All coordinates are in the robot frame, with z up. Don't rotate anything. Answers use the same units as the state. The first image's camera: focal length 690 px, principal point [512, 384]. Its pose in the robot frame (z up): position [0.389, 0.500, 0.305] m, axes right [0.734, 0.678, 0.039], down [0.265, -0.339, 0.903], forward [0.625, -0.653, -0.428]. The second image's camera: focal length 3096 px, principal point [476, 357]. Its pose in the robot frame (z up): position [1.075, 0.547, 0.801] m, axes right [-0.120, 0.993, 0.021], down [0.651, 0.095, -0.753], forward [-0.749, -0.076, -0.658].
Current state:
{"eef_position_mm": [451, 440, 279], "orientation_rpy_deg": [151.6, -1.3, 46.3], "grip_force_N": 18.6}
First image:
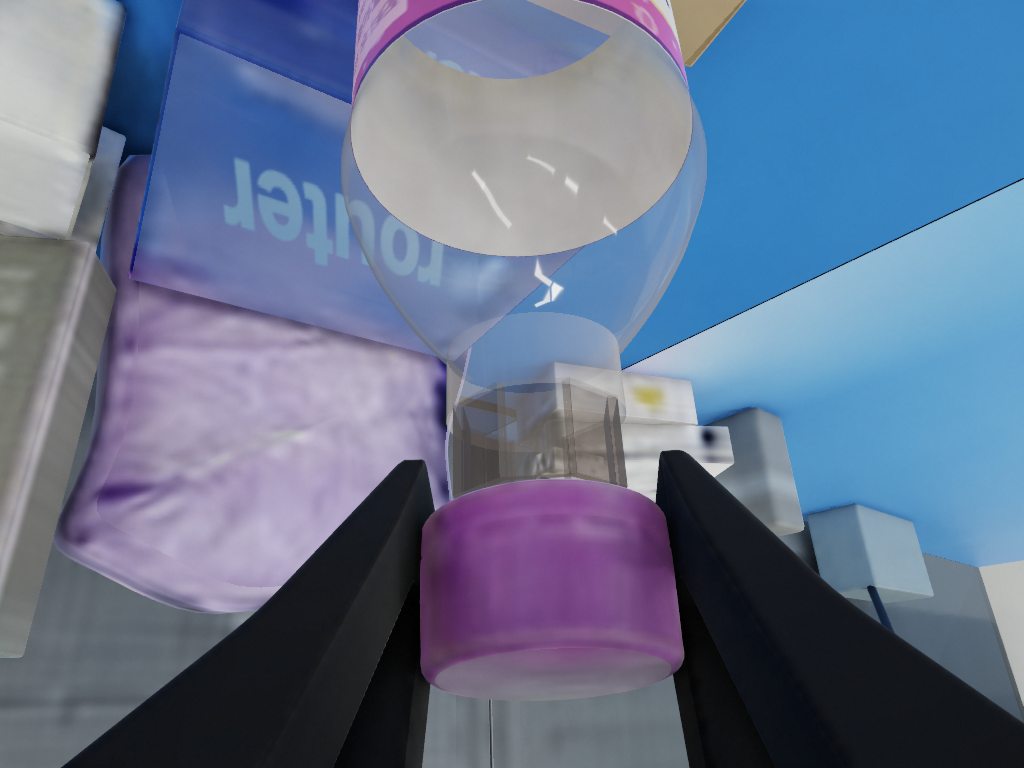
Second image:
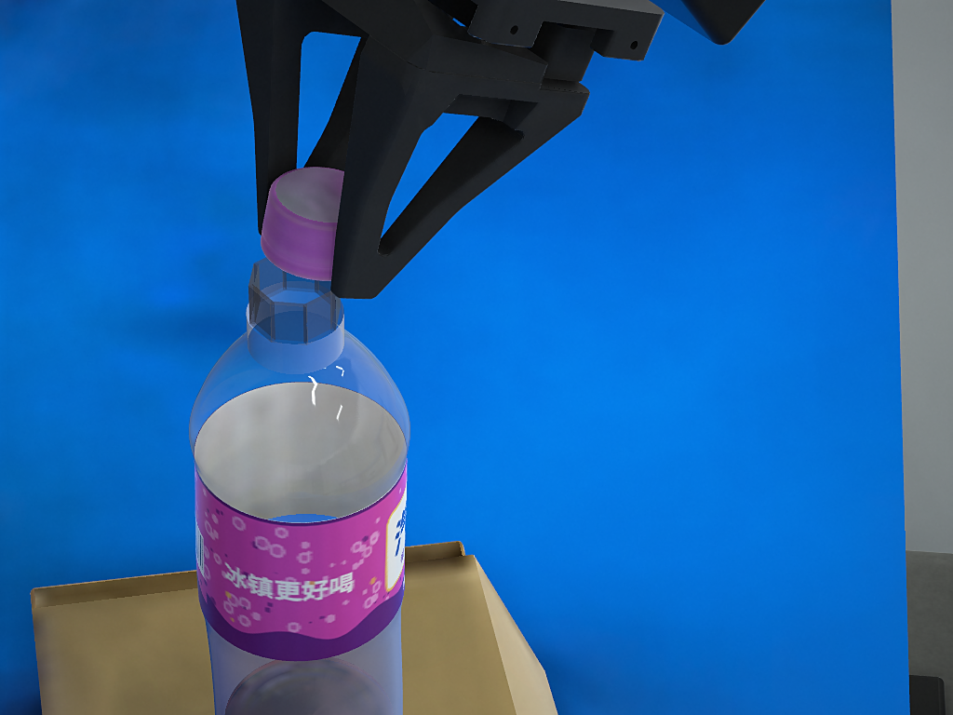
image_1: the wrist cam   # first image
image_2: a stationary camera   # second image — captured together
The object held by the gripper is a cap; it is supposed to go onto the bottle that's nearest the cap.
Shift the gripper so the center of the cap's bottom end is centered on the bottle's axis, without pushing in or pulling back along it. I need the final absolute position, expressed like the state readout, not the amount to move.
[456, 435, 279]
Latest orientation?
[151.6, -1.3, 46.3]
